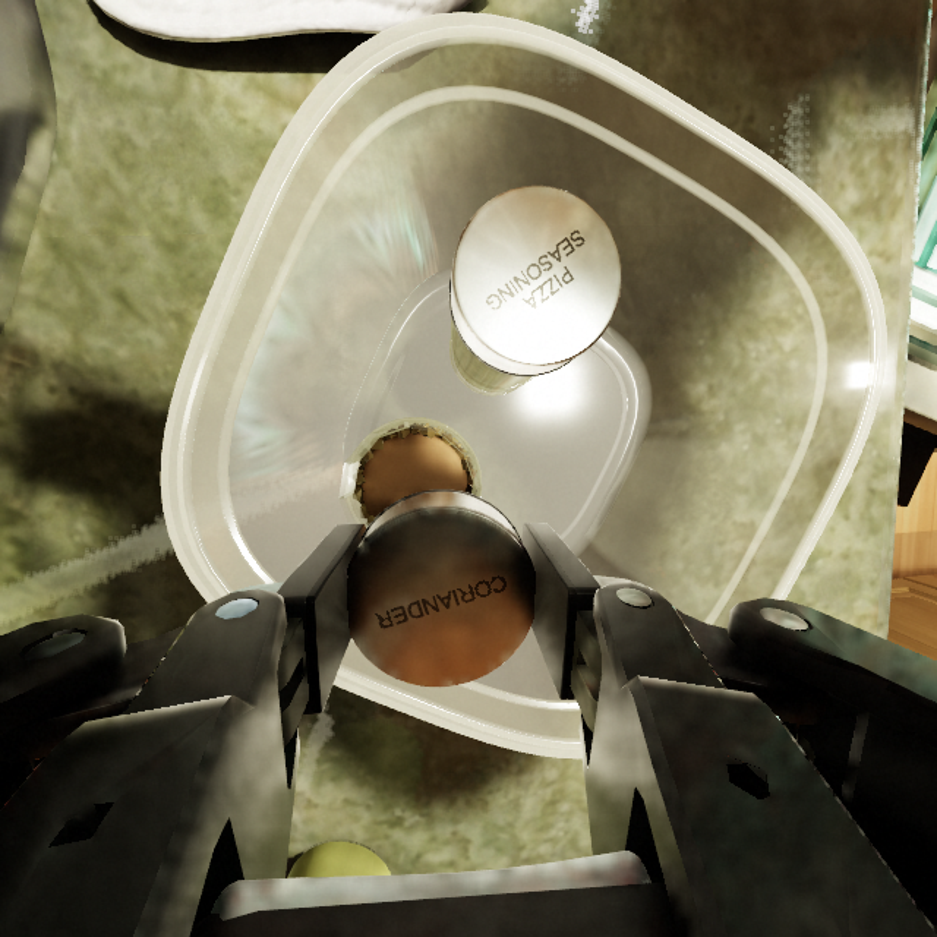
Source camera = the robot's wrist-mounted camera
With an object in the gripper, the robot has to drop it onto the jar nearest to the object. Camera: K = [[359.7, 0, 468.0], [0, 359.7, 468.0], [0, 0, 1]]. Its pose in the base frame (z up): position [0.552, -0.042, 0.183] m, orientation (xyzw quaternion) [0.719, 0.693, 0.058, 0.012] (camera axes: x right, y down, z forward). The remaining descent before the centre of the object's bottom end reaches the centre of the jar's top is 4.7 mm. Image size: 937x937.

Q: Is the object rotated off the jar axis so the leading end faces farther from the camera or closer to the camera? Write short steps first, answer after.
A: If it were straight, the object would be seen about 22° from end-on
It's seen about 25° from end-on
Its tail end leans 25 - 22 = 3° farther from the camera, so its leading end points closer to the camera
Answer: closer
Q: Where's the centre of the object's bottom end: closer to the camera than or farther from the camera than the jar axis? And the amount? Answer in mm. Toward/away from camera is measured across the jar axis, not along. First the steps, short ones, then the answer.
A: Leading end at (441, 572), jar at (410, 492)
Gap along the axis ≈ 4.7 mm
Pushed straight on, it lands at (441, 565)
Its miss has a component of 66.9 px farther from the camera
Scale that way ≈ 3.64 px/mm
Offset = 66.9 / 3.64 = 18.4 mm
Answer: 18.4 mm farther
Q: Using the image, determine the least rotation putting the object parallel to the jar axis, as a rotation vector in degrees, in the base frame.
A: [0, -3, 0]
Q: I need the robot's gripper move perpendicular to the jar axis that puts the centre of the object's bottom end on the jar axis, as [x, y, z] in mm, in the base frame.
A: [-20.5, -7.4, 0.0]
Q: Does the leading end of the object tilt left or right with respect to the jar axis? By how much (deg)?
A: 1° left
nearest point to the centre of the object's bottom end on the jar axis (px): (409, 495)
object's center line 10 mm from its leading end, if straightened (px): (441, 589)
